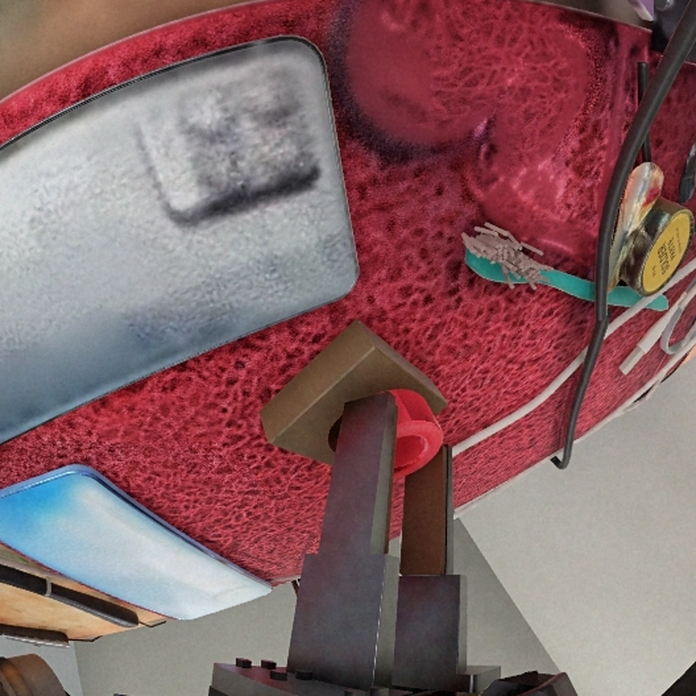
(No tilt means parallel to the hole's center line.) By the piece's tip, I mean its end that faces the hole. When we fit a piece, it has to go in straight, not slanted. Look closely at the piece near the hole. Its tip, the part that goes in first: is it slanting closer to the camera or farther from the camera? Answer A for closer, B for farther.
B
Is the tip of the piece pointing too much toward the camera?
No
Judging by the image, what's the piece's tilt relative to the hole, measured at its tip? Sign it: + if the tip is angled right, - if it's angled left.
4°
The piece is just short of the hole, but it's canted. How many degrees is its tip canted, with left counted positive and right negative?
-4°
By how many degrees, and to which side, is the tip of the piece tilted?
4° to the right
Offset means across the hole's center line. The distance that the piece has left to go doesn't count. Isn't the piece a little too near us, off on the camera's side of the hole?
Yes
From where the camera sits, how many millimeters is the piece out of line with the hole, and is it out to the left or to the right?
6.1 mm, to the right
